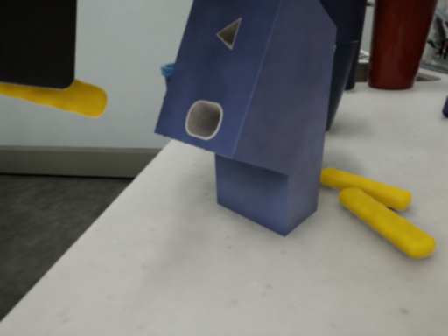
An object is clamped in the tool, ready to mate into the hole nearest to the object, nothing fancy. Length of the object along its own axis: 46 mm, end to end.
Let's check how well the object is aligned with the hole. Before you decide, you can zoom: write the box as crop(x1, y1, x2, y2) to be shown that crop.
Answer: crop(50, 40, 290, 280)
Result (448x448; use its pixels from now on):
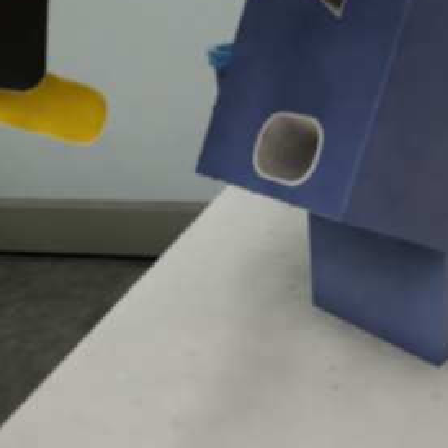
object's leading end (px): [96, 119]
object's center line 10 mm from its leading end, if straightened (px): [35, 99]
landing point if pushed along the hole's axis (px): [249, 170]
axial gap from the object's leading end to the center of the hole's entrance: 34.8 mm
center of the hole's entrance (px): [286, 148]
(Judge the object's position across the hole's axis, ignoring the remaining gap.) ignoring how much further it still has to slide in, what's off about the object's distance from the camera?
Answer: it's too far
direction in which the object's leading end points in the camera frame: [0.64, 0.12, 0.76]
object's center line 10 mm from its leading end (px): [34, 101]
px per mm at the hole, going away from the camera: 3.3
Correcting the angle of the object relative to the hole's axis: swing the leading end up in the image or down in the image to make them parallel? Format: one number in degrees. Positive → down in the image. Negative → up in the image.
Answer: +2
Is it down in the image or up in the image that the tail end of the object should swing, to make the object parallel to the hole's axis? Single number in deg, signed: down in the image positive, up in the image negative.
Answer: -2
